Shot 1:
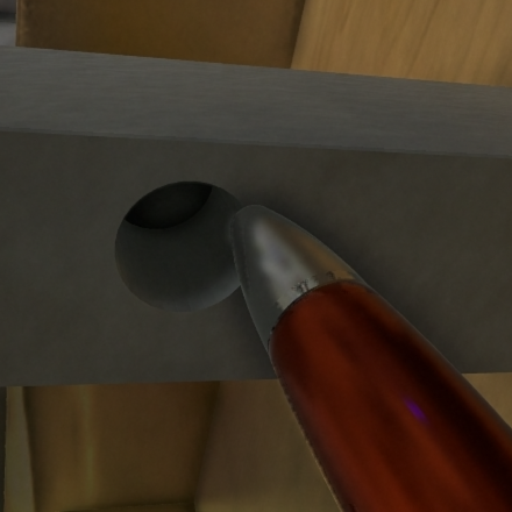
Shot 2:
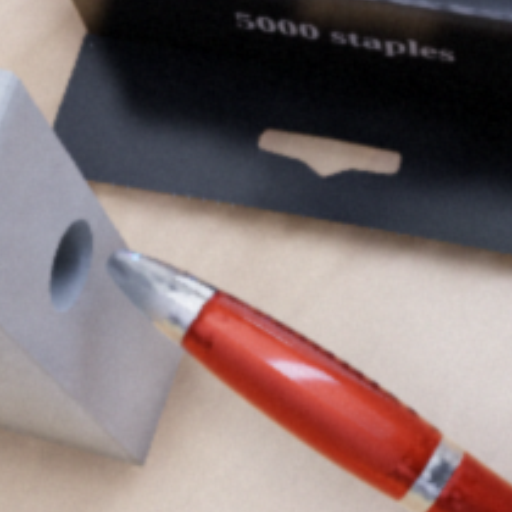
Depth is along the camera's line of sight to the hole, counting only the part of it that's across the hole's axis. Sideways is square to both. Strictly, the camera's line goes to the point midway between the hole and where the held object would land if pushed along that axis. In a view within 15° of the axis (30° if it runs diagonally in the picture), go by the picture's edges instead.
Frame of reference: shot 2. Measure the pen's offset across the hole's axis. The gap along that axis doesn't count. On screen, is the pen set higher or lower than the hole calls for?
higher
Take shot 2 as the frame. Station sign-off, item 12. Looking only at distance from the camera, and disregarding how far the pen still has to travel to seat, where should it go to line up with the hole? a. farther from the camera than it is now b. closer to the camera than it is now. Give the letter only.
b
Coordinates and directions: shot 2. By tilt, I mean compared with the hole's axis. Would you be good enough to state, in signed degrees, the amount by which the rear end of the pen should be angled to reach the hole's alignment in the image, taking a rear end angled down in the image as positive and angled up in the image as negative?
-20°
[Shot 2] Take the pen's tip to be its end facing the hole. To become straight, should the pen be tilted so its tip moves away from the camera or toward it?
It should be tilted so its tip moves away from the camera.
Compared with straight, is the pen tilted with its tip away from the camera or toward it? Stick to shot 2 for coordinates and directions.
It's tilted with its tip toward the camera.
